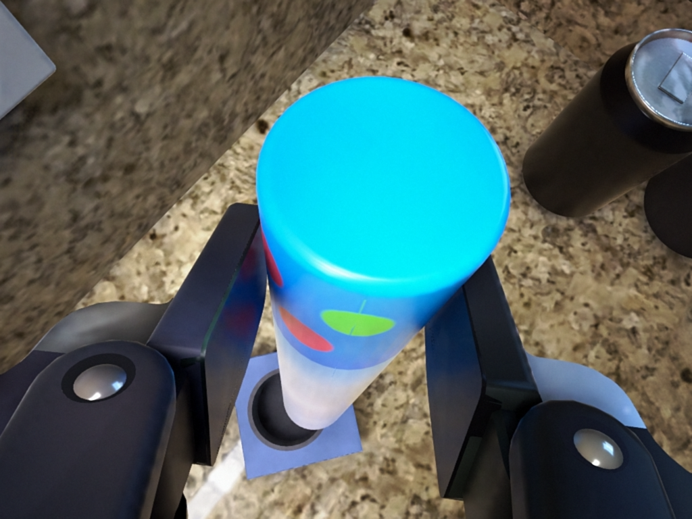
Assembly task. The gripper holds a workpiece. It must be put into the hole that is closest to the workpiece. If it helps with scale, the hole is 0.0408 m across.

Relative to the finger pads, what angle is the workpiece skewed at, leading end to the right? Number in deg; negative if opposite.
-1
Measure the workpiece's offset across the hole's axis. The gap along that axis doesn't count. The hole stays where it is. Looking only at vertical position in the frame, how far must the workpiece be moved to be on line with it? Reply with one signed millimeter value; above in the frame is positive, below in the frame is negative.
-6.0 mm
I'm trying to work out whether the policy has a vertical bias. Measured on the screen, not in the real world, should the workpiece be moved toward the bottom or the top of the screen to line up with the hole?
Bottom
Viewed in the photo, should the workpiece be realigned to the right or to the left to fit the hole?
Left
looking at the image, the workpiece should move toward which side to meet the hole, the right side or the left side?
the left side
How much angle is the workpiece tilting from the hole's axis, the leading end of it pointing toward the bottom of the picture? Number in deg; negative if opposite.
9
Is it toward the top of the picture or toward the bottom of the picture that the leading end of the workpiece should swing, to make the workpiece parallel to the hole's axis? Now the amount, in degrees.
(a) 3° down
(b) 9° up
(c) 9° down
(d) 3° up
b
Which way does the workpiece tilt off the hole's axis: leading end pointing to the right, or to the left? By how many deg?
2° left
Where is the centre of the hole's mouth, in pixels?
(288, 407)
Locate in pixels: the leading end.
(314, 397)
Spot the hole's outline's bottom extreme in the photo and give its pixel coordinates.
(287, 446)
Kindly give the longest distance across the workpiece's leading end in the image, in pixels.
64
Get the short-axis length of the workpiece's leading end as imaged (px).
61
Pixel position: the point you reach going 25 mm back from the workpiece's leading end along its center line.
(316, 390)
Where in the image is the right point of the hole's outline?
(324, 407)
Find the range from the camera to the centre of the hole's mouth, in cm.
27.9 cm
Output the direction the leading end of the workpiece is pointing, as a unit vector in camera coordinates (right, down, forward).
[-0.09, 0.40, 0.91]
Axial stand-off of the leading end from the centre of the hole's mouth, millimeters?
Unclear from nearly end-on: roughly 0 to 13 mm. A side view would settle it.
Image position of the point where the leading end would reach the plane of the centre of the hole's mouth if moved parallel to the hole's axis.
(314, 396)
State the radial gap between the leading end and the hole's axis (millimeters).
15.9
